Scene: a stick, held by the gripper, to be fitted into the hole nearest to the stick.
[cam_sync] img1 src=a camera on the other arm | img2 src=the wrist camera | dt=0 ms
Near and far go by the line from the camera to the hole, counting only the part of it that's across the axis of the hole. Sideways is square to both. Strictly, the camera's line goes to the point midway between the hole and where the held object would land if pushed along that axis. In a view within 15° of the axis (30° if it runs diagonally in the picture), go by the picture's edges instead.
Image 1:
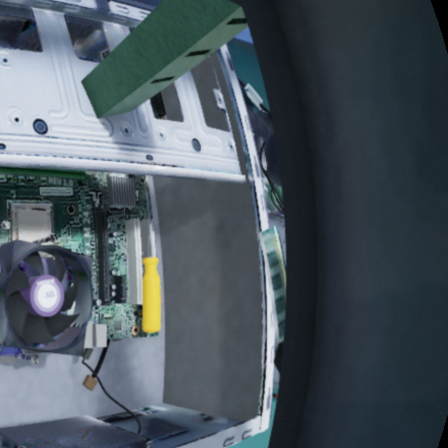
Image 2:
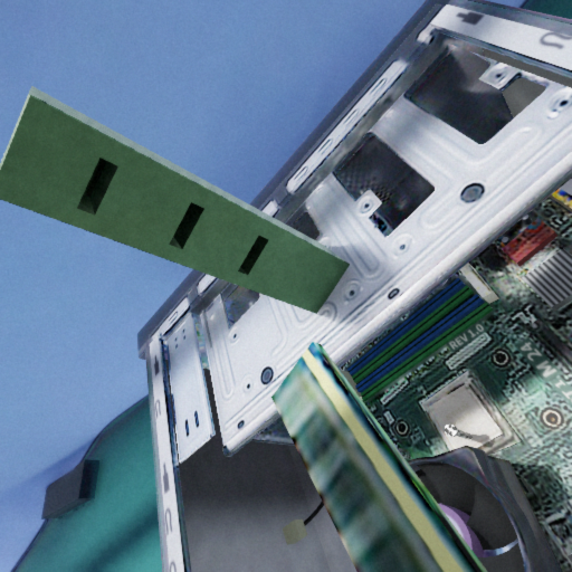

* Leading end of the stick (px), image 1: (268, 228)
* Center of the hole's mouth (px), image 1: (198, 53)
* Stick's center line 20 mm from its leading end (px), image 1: (275, 265)
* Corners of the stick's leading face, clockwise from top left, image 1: (258, 232), (273, 226), (277, 225), (262, 231)
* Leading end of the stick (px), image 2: (295, 370)
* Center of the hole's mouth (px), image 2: (186, 226)
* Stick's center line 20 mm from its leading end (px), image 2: (339, 442)
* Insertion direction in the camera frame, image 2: [-0.47, -0.48, 0.74]
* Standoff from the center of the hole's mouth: 101 mm
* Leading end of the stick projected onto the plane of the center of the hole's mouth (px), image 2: (180, 219)
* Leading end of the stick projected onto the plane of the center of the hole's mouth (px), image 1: (204, 49)
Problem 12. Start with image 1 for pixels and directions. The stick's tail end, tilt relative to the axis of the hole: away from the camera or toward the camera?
Toward
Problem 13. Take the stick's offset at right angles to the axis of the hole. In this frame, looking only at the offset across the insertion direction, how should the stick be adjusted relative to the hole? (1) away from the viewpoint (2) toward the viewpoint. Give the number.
1
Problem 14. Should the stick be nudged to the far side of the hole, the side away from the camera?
Yes
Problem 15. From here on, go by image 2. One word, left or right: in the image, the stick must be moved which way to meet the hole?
right
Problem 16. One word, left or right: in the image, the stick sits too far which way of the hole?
left
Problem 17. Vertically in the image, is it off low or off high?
High
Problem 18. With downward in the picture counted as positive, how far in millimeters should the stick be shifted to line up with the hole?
+4 mm
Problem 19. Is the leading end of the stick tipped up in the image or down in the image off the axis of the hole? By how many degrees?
2 degrees up
